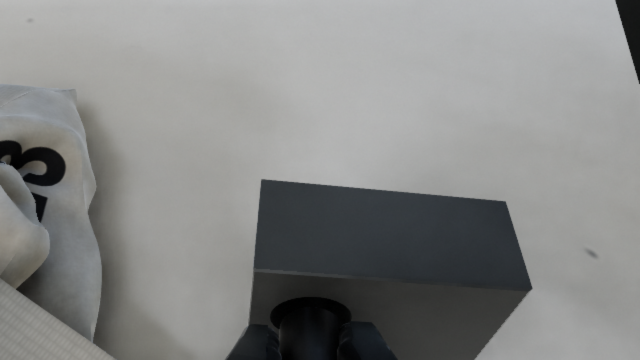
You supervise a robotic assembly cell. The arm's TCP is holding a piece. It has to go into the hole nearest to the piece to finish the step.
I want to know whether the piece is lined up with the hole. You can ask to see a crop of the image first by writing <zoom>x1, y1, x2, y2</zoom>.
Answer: <zoom>220, 200, 380, 360</zoom>
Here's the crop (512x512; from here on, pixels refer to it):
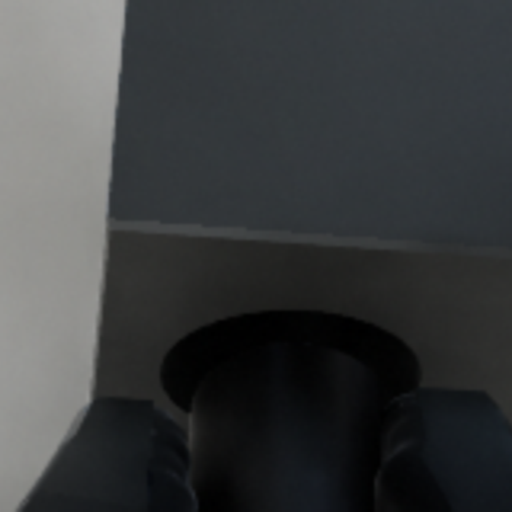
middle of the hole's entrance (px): (290,377)
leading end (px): (292,413)
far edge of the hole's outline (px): (290,438)
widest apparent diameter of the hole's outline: 261 px
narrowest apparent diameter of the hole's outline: 128 px
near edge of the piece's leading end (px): (292,339)
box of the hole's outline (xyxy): [159, 310, 420, 438]
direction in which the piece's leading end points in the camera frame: [0.00, -0.53, 0.85]
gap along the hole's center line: 4 mm
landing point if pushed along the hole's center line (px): (292,364)
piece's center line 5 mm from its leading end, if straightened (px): (292,479)
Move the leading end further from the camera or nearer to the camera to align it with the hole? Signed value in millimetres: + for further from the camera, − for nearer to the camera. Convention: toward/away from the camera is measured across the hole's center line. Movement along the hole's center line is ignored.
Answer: 2
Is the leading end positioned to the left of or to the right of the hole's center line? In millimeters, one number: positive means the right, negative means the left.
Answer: 0
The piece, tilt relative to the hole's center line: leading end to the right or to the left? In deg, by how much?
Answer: right, 0.4 deg
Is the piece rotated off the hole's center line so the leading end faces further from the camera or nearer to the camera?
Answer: further
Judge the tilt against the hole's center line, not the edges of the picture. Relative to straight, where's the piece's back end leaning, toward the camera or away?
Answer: It's leaning toward the camera.
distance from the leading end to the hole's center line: 2 mm
